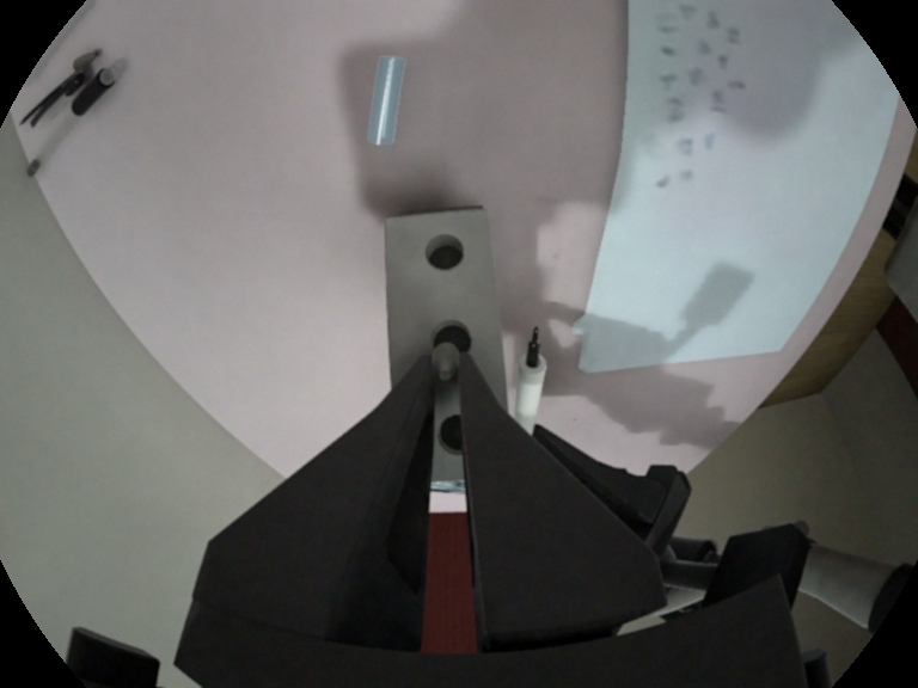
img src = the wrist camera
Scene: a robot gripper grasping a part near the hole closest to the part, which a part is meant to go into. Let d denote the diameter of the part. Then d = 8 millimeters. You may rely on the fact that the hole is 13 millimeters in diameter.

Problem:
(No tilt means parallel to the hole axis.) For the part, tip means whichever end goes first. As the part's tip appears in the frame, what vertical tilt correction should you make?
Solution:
Tip tilted down
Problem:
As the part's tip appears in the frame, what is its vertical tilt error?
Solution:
Tip tilted up
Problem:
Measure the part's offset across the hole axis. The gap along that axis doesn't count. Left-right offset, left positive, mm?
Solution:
1.3 mm
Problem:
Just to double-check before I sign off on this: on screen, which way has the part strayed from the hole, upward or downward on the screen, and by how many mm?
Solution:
Downward, 4.8 mm
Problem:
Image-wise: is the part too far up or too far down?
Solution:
Too far down
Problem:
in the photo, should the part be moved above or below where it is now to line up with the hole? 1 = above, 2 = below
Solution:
1
